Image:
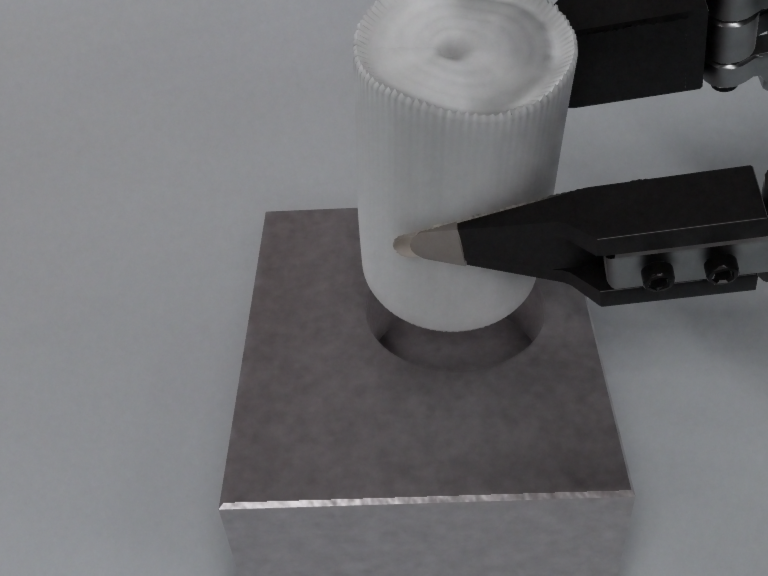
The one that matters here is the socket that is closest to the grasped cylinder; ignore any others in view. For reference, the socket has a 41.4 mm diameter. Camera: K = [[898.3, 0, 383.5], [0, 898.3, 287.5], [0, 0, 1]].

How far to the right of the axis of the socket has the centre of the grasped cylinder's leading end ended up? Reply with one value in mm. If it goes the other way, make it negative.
-1

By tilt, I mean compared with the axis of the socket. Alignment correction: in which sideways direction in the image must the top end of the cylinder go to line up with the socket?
Left

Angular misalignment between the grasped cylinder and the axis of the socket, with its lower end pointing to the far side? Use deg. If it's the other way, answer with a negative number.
+13

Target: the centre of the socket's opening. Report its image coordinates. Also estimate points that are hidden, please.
(455, 305)

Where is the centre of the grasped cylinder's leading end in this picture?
(449, 264)

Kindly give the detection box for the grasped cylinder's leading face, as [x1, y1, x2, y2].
[364, 200, 534, 335]

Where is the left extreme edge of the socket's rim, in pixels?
(365, 305)

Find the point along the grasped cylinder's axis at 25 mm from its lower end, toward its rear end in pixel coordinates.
(454, 190)

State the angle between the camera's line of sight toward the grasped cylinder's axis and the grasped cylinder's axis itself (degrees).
36

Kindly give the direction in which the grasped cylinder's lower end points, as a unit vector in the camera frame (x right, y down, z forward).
[0.02, 0.57, 0.82]

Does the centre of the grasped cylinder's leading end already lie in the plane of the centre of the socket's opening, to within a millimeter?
No

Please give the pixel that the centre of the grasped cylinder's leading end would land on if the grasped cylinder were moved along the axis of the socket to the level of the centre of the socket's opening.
(449, 303)

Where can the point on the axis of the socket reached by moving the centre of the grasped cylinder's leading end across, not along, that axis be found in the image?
(455, 266)
